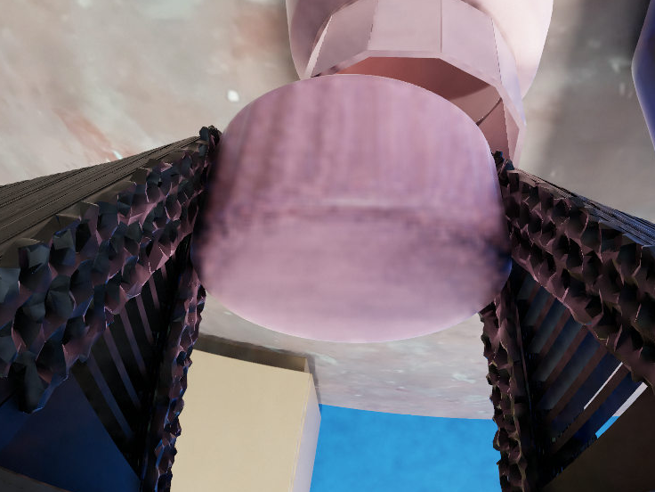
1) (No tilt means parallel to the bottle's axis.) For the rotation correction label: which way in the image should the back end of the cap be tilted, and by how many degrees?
Left, 6°

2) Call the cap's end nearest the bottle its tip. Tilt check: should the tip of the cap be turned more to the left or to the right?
right

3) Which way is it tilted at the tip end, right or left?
left

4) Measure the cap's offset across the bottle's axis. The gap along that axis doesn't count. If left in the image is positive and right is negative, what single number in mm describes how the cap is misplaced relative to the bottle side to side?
+9.5 mm

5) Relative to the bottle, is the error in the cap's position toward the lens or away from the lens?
Away from the lens
